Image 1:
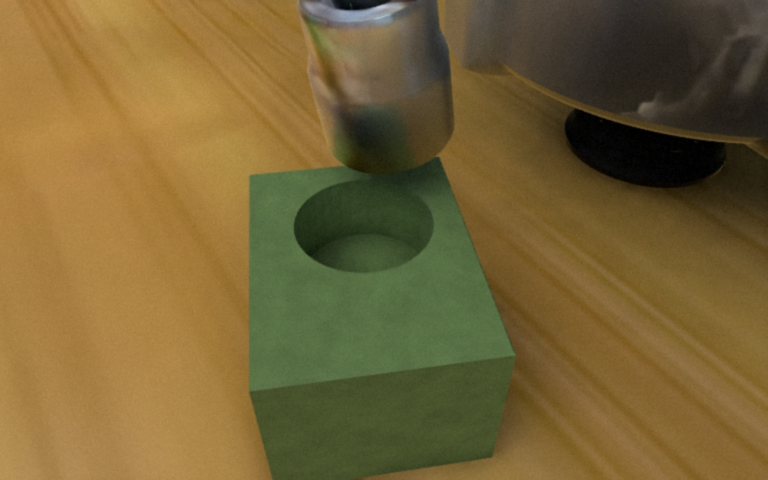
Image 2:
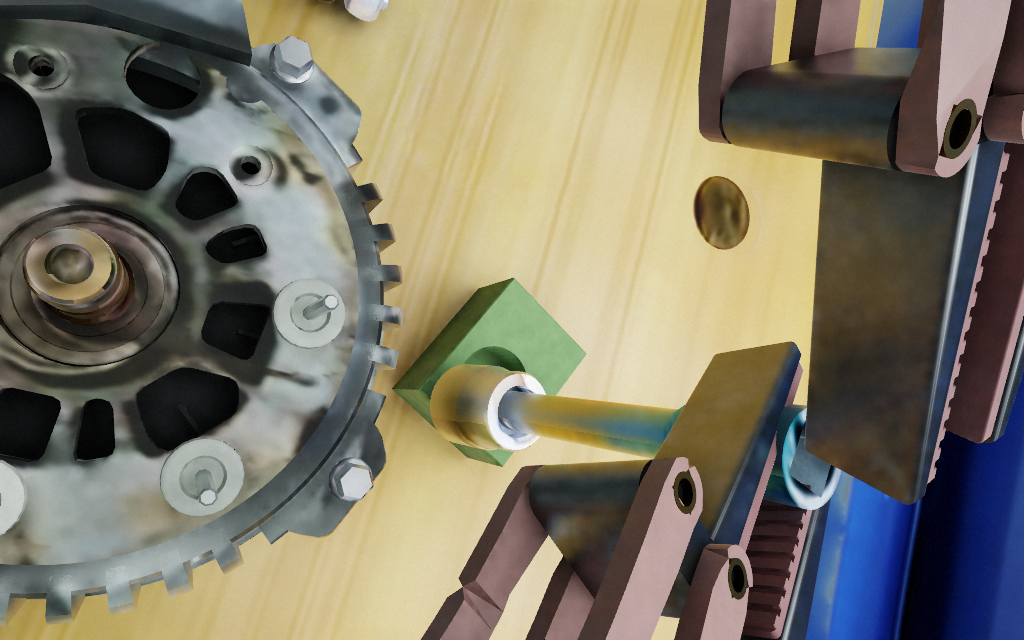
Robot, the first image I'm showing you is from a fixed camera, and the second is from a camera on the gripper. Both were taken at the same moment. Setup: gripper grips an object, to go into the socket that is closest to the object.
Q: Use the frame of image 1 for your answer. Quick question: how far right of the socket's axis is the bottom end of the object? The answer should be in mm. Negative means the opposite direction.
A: 6
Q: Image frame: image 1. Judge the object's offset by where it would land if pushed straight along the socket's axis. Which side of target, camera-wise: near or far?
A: Far.
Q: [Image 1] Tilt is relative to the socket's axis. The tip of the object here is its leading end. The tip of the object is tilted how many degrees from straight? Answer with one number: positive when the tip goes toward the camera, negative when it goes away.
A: -6°
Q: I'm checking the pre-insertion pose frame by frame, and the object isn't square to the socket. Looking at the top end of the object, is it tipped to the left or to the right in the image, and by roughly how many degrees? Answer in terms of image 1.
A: To the left, about 8°
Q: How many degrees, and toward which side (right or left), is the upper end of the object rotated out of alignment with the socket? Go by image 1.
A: 8° to the left
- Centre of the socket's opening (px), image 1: [363, 222]
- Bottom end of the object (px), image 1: [390, 131]
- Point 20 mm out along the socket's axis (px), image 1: [361, 149]
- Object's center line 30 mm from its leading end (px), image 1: [369, 14]
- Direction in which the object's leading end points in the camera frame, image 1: [0.15, 0.65, 0.74]
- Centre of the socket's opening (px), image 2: [493, 384]
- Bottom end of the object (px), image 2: [463, 403]
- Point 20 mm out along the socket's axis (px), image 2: [515, 384]
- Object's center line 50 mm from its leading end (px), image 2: [544, 415]
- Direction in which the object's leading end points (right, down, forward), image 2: [-0.59, 0.03, 0.81]
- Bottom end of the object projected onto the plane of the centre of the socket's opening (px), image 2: [452, 402]
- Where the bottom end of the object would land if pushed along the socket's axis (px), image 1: [390, 172]
